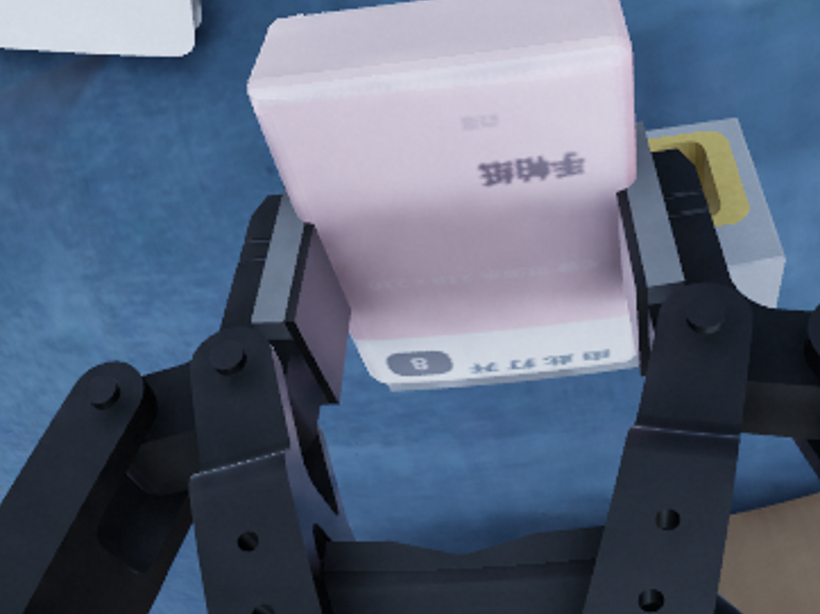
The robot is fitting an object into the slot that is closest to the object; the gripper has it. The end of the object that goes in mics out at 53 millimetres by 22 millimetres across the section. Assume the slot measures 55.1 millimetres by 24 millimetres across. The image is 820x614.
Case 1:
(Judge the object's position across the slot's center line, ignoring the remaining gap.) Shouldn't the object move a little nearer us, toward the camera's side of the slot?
No

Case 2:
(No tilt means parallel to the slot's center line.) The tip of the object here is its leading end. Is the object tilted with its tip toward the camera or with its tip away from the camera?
It's tilted 5° with its tip toward the camera.

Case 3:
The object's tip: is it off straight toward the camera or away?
Toward, by 5°.

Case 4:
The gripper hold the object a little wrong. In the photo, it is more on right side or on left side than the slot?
Left side

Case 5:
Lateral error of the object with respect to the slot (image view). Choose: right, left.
Left
